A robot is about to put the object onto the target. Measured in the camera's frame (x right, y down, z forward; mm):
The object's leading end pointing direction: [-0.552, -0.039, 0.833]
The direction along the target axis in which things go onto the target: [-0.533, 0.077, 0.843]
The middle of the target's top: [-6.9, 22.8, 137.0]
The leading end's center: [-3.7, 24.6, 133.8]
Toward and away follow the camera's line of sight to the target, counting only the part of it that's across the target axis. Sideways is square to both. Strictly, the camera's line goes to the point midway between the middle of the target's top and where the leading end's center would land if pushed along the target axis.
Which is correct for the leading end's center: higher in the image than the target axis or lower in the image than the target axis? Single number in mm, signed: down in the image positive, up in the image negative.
1.8

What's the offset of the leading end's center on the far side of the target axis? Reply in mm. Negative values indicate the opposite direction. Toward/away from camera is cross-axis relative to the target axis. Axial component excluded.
1.4

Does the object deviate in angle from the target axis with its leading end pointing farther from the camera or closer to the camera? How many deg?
closer, 3°

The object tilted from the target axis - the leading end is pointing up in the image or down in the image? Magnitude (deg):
up, 6°
